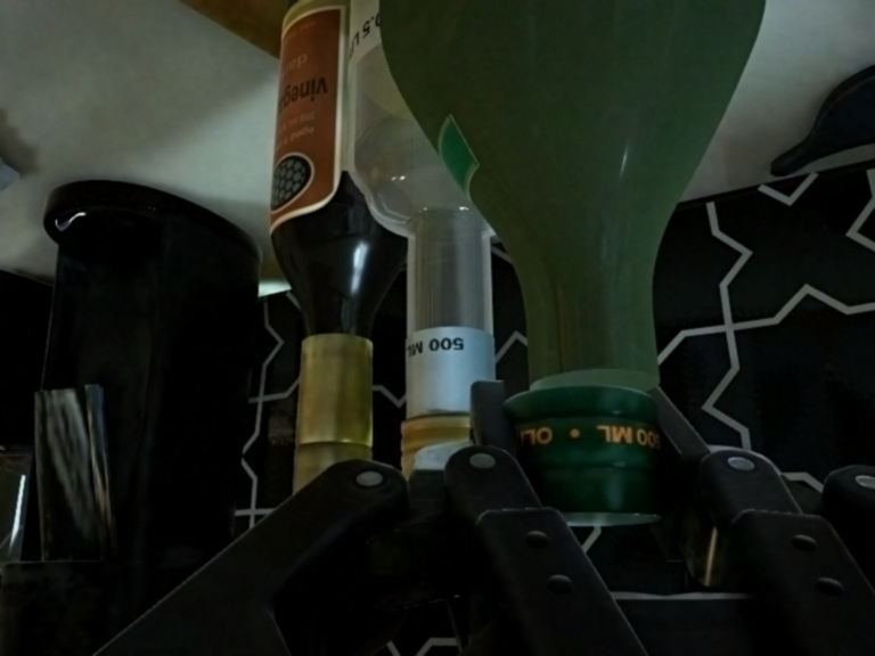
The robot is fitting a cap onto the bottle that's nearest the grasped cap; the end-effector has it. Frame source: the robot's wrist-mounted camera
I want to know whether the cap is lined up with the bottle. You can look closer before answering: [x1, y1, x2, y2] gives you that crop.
[370, 260, 680, 570]
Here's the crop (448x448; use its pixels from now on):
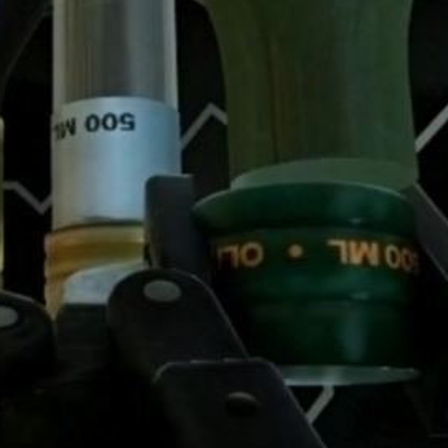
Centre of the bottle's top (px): [323, 182]
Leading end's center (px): [299, 206]
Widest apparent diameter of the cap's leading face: 226 px
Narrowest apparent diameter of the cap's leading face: 52 px
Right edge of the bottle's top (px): [419, 177]
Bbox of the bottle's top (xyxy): [229, 158, 420, 203]
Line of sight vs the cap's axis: 76.8°
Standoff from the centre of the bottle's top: 2.2 mm
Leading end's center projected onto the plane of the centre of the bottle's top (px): [298, 191]
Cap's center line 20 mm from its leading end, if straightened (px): [309, 352]
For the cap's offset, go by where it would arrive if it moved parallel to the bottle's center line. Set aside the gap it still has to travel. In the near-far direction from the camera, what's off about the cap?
It's too far from the camera.
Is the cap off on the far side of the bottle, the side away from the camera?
Yes
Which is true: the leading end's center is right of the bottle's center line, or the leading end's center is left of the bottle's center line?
Left
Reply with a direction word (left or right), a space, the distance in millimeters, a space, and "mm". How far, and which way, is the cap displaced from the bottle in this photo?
left 3.4 mm
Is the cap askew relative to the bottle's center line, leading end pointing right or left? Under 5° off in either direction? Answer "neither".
neither
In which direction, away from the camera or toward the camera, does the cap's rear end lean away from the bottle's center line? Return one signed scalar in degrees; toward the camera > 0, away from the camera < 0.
0.6
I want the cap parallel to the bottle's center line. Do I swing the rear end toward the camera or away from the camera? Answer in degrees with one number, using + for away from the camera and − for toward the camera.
0.6
